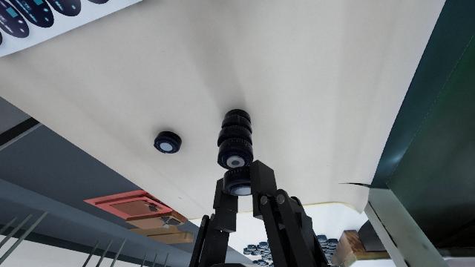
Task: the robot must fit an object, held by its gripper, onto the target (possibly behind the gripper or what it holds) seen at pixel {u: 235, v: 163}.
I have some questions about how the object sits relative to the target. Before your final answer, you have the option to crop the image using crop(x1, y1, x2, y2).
crop(200, 110, 300, 210)
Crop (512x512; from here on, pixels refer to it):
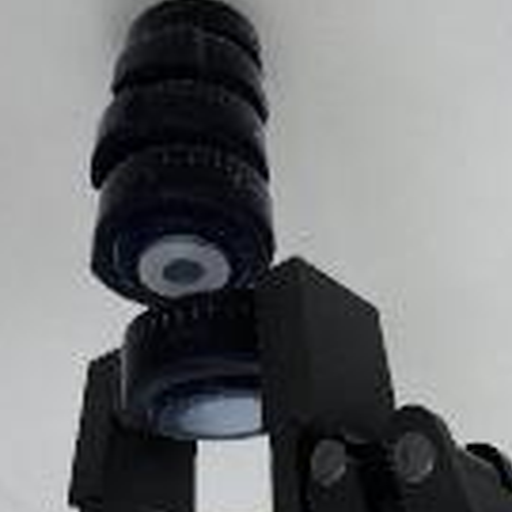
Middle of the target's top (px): [183, 273]
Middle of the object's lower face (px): [218, 335]
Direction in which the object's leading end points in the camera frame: [-0.05, -0.76, 0.64]
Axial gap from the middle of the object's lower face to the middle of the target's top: 10.0 mm
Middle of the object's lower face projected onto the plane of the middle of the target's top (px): [218, 280]
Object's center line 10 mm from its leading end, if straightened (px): [218, 399]

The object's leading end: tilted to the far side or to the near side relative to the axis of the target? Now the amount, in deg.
8 degrees to the near side

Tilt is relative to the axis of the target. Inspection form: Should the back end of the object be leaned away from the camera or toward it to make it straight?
The back end should be leaned 8° toward the camera.

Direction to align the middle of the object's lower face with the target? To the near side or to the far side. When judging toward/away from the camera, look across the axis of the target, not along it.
Near side
